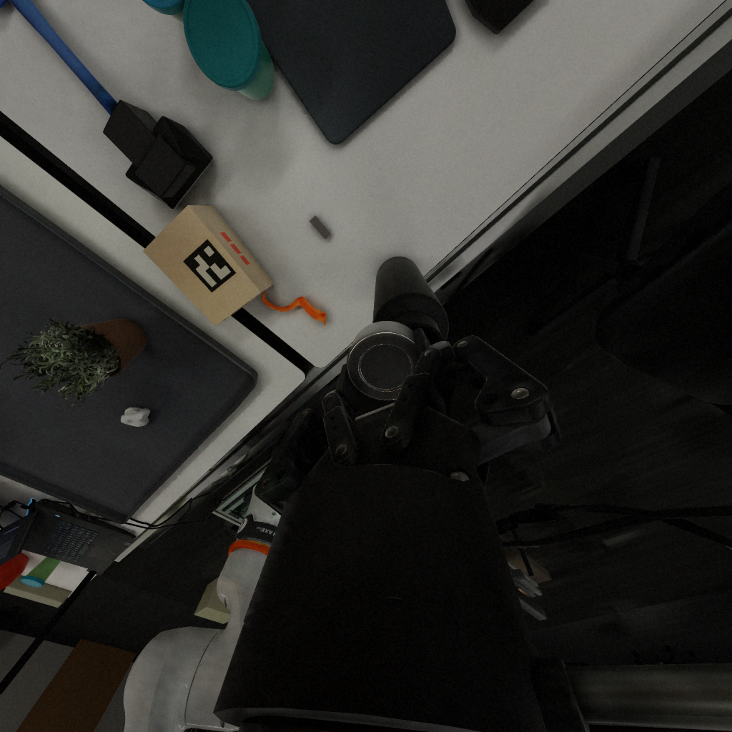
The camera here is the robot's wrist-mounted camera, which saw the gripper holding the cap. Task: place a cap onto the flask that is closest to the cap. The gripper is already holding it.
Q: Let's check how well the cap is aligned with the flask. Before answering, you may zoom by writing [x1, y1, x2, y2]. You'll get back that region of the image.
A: [270, 210, 470, 410]
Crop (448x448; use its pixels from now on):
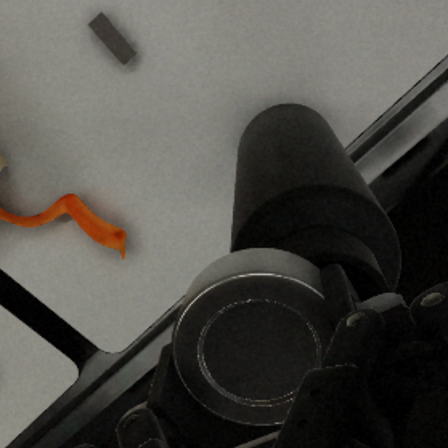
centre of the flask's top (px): [325, 315]
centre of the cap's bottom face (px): [261, 324]
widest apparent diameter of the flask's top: 137 px
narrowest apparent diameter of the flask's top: 117 px
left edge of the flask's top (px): [258, 325]
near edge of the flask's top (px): [318, 252]
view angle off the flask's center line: 28°
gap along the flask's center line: 11.1 mm
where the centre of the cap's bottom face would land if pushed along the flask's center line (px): [260, 310]
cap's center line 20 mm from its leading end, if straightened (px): [262, 354]
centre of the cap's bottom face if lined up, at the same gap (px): [328, 330]
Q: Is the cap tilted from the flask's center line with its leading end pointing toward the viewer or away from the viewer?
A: away
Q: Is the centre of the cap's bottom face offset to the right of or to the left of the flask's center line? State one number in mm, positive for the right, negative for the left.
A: -22.7
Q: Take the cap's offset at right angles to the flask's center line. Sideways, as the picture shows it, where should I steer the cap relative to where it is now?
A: Further right
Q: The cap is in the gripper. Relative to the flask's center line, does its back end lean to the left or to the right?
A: left
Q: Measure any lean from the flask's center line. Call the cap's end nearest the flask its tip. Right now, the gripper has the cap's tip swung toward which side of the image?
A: Right
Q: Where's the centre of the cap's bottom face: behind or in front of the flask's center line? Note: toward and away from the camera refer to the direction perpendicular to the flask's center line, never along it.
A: in front
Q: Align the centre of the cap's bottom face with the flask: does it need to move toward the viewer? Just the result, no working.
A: no
